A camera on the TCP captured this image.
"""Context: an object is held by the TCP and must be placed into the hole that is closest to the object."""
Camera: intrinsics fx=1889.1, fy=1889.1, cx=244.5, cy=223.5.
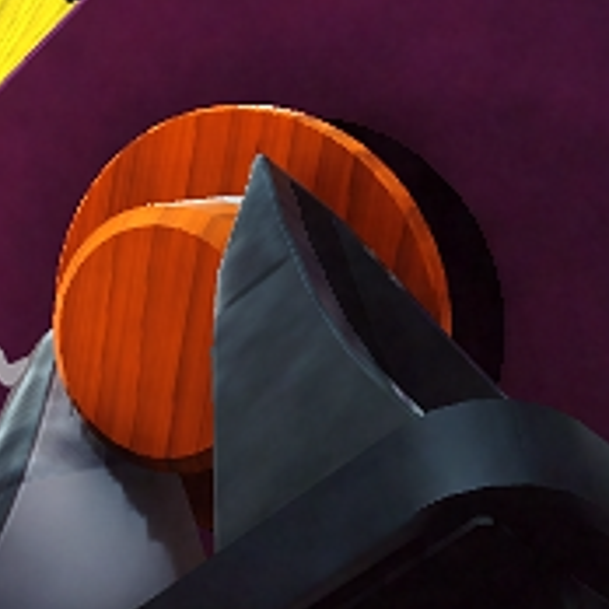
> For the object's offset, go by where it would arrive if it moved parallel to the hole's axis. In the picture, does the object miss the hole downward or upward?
It misses upward in the picture.
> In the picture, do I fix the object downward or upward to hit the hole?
Fix it downward in the picture.
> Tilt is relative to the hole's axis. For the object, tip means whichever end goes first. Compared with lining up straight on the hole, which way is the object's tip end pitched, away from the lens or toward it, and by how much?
Toward the lens, 4.7°
